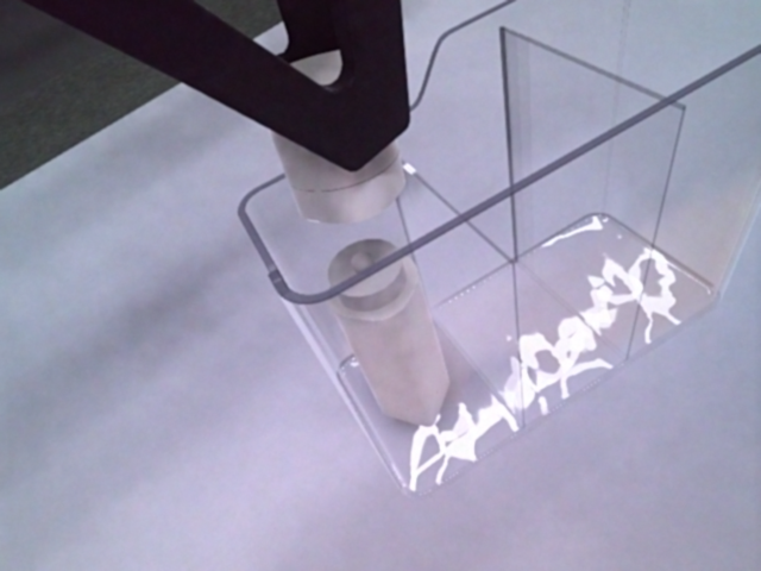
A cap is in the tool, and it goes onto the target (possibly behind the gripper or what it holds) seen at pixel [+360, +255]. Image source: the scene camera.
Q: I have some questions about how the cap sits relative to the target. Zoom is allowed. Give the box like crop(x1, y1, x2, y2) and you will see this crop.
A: crop(260, 120, 430, 290)
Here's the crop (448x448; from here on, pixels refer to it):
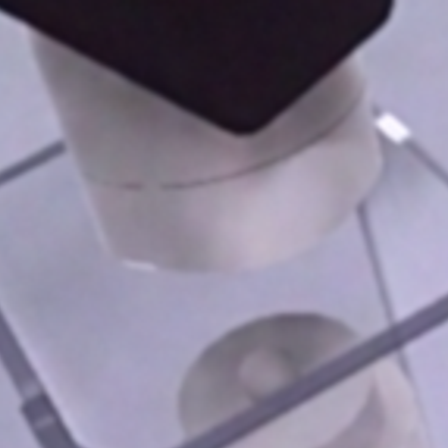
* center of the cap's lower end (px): (240, 195)
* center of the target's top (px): (263, 357)
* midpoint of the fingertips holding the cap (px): (242, 23)
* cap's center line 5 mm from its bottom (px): (224, 141)
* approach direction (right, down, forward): [0.23, 0.63, 0.74]
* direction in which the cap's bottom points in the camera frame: [0.22, 0.76, 0.61]
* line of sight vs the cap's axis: 63°
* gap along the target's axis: 17.6 mm
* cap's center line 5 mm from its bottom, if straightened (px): (223, 148)
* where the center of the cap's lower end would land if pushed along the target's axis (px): (292, 340)

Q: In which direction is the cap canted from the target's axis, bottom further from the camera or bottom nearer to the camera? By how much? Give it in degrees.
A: 10° nearer

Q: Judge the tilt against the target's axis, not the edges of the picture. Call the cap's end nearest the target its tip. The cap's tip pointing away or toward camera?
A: toward

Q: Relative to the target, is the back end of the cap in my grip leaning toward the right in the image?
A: Yes

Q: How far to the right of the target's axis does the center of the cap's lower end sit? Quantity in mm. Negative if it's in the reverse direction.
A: 3.1

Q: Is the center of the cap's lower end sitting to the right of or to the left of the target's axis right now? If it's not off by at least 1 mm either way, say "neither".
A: right
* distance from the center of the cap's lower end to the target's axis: 3.2 mm
